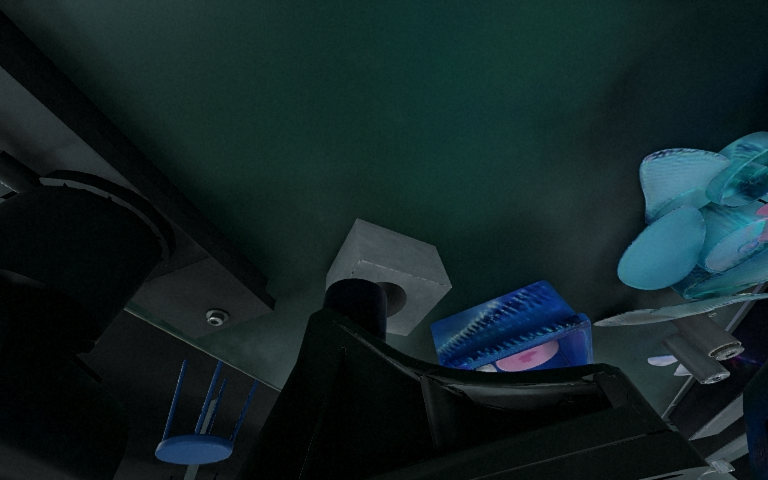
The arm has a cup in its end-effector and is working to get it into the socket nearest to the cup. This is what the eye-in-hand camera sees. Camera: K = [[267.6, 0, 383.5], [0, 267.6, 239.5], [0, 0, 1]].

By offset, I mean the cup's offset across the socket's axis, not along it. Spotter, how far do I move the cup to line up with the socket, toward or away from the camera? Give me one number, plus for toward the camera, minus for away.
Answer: -23 mm
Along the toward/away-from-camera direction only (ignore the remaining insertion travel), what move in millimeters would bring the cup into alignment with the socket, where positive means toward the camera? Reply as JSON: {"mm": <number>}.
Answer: {"mm": -23}
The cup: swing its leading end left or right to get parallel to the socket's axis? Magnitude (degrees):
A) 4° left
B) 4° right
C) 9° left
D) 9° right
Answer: C
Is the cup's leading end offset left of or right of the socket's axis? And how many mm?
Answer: 14 mm left
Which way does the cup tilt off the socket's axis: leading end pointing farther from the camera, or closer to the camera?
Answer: Closer
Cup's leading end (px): (356, 297)
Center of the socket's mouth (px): (378, 302)
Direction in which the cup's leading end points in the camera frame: [0.04, -0.68, 0.73]
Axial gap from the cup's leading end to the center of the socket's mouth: 13 mm
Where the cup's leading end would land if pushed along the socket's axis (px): (355, 281)
